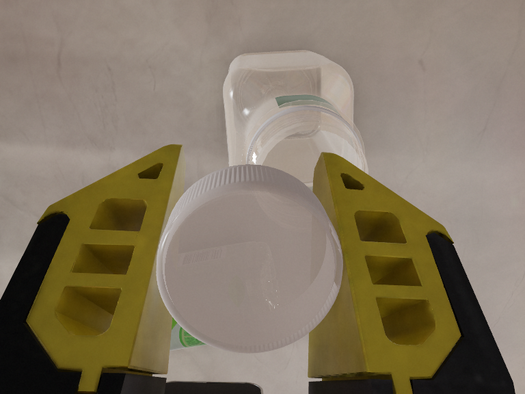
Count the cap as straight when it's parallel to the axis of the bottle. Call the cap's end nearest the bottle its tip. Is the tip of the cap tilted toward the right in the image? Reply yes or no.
no

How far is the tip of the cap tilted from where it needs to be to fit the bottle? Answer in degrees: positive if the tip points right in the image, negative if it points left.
-1.7°

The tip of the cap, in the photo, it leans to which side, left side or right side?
left

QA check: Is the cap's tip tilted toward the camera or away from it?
The tip is tilted 5.5° away from the camera.

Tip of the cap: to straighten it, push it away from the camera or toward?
Toward

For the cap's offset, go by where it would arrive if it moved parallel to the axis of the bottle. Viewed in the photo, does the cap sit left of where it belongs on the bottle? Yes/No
Yes

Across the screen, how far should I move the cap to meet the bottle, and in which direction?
20.2 mm to the right

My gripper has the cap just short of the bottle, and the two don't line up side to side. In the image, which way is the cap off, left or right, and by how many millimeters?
Left, 20.2 mm
